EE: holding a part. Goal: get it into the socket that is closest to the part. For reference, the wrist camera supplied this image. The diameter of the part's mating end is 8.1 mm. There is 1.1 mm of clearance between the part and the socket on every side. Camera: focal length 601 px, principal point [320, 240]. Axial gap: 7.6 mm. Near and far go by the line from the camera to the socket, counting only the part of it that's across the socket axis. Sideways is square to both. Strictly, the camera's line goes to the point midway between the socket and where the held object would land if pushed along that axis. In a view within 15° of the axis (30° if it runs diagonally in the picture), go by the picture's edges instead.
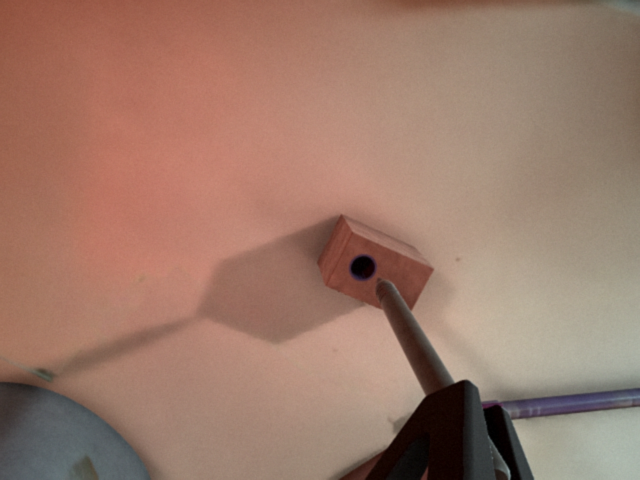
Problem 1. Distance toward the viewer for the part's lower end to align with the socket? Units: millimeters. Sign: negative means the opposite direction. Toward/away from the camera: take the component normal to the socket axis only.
4.5
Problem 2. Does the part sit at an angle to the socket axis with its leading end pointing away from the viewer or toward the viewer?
Away
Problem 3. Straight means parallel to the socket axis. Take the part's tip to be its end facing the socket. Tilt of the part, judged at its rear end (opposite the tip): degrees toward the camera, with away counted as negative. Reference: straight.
4.1°
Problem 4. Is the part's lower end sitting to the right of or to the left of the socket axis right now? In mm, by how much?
3.3 mm right
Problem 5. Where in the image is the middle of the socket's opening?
[362, 267]
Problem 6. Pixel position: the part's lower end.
[378, 278]
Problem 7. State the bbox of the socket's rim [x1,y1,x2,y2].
[350, 256, 374, 279]
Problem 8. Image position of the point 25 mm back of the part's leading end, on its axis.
[388, 297]
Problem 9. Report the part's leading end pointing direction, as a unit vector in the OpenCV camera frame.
[-0.06, -0.22, 0.97]
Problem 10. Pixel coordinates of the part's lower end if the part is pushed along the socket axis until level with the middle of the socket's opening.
[374, 272]
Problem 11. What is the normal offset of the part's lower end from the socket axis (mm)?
5.5
